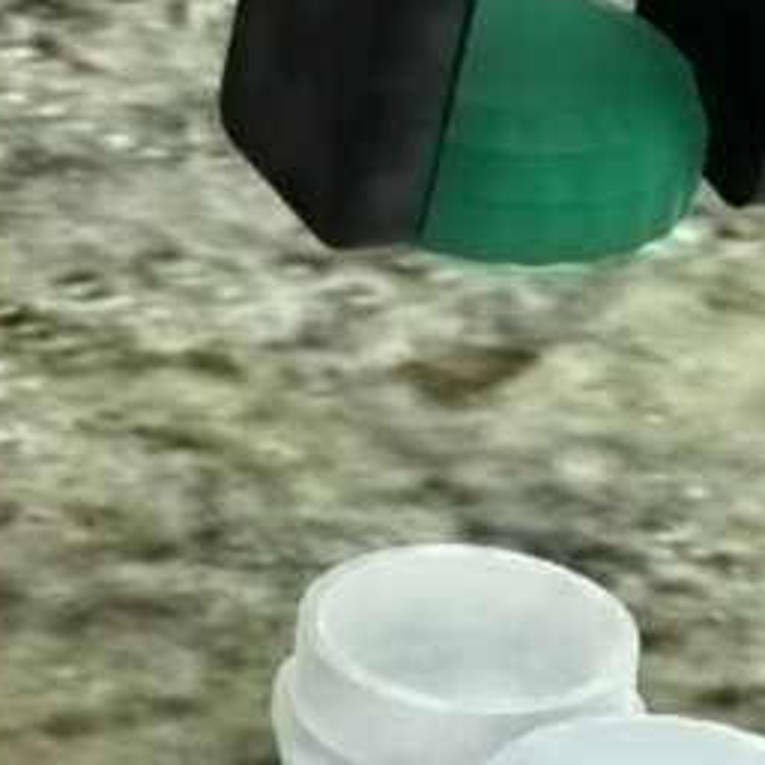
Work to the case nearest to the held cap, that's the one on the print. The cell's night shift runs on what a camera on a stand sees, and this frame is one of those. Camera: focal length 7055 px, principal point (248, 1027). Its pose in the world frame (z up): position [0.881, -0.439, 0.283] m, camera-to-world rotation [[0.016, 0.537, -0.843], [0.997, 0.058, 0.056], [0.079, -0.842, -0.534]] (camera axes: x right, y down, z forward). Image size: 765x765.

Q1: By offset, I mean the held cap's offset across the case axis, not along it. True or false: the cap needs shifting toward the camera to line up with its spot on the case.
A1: True
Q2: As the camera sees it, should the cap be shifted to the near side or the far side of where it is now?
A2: the near side
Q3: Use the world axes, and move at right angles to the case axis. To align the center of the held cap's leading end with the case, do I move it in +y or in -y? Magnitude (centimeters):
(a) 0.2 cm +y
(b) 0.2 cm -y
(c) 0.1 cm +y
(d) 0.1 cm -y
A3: a
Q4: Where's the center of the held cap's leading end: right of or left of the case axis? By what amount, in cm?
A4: 0.2 cm left
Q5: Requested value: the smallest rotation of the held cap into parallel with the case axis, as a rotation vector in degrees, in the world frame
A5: [2, -3, 0]
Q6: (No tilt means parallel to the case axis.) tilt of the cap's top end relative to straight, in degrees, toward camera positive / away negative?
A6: +3°
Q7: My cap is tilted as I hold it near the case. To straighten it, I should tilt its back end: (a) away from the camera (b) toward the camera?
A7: a
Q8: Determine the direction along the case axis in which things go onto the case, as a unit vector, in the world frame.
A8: [0.00, 0.00, -1.00]
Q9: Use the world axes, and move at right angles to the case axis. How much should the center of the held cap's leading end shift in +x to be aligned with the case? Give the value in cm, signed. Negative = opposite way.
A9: 0.4
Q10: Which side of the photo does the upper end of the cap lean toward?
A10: The right.
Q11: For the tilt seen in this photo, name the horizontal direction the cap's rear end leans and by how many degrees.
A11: Right, 2°
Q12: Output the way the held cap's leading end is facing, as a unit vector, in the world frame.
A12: [-0.05, -0.03, -1.00]
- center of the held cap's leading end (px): (490, 164)
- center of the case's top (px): (470, 624)
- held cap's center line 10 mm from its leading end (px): (508, 48)
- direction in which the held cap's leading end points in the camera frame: [-0.11, 0.81, 0.57]
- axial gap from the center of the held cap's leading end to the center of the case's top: 3.8 cm
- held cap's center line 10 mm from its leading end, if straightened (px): (503, 44)
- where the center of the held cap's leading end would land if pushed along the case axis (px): (444, 597)
